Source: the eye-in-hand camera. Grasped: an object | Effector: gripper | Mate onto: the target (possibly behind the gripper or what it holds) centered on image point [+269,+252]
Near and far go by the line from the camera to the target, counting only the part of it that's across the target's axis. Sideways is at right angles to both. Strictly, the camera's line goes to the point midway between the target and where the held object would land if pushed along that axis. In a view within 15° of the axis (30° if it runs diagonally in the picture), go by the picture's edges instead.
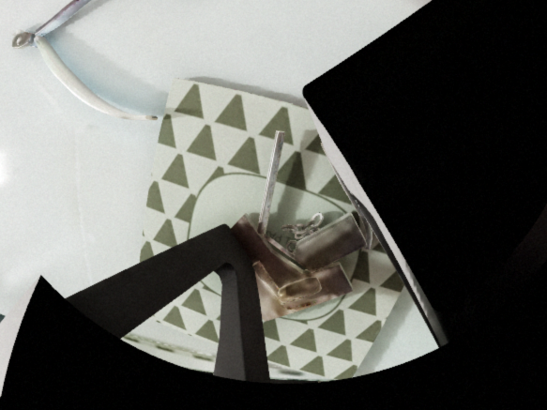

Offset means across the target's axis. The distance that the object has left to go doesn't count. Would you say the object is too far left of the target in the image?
No

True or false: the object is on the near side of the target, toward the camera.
True

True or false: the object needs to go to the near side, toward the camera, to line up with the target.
False

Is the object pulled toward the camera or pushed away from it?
pulled
